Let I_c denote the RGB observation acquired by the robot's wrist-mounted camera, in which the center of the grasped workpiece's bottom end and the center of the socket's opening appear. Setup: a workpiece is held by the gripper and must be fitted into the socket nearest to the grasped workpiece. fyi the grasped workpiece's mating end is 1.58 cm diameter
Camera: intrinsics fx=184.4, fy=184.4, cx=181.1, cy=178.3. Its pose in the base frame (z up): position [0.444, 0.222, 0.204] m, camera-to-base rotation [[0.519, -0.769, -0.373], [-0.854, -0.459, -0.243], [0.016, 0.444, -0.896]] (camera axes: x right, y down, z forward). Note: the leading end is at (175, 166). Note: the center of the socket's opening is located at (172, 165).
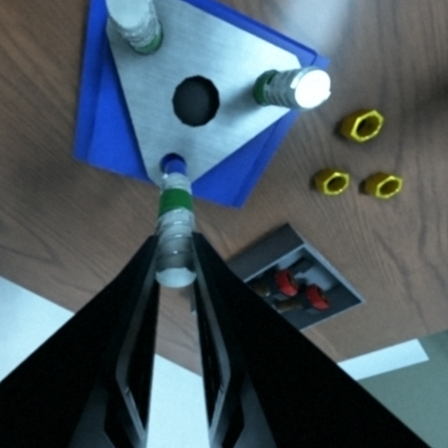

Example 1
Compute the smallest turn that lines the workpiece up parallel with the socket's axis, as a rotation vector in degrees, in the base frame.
[-5, 8, 0]
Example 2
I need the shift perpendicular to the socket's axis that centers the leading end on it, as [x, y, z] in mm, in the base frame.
[-4.2, 0.5, 0.0]
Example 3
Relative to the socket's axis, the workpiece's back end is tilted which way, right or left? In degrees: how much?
right, 1 deg
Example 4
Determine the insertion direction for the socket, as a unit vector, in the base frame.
[0.00, 0.00, -1.00]
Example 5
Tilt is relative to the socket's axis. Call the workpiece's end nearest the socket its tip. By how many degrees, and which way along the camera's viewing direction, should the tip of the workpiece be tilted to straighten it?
9° away from the camera
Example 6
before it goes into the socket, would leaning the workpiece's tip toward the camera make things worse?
yes
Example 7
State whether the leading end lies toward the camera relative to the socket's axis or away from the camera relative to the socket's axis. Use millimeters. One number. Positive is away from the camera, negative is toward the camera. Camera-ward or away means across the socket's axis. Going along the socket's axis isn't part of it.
-3
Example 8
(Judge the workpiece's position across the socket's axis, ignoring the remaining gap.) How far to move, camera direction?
3 mm away from the camera.
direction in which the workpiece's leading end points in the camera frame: [-0.02, -0.58, 0.81]
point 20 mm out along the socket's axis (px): (172, 176)
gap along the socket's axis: 10 mm
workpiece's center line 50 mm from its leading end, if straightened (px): (174, 202)
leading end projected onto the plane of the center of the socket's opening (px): (176, 162)
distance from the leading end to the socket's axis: 4 mm
